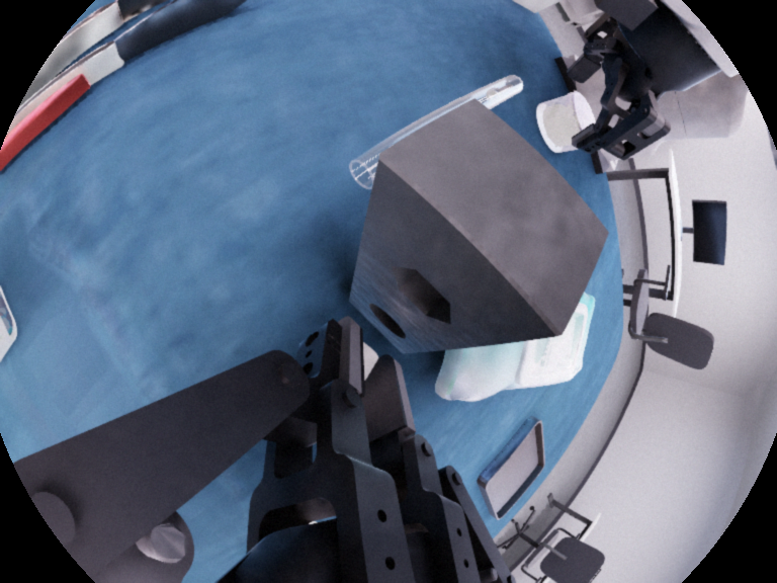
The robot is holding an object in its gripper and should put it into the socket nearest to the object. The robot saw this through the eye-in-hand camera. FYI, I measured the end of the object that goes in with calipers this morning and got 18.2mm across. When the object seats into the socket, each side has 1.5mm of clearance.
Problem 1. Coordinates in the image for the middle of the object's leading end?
x=363, y=346
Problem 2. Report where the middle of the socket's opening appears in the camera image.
x=387, y=321
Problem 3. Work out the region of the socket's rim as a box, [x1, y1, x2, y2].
[369, 303, 405, 338]
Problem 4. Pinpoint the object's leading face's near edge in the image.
x=365, y=343
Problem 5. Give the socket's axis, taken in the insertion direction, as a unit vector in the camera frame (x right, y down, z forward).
[0.68, -0.68, 0.28]
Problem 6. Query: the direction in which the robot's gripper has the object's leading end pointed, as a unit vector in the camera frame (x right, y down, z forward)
[0.56, -0.73, 0.39]
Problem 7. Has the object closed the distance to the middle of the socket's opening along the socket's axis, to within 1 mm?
no
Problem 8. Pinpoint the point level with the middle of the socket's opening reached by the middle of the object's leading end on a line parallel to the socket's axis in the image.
x=388, y=319
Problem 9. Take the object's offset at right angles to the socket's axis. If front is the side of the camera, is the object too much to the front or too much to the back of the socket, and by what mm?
Too much to the front, 4.3 mm.
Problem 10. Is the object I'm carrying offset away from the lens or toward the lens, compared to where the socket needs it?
It's offset toward the lens.
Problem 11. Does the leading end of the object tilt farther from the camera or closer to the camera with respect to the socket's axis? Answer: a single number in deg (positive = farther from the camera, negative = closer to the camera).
6.2
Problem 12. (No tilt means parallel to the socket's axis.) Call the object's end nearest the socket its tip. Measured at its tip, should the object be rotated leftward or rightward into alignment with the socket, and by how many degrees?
Rightward, 7.8°
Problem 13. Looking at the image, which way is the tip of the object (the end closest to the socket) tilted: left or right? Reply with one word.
left
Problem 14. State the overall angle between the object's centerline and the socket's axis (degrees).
10.0
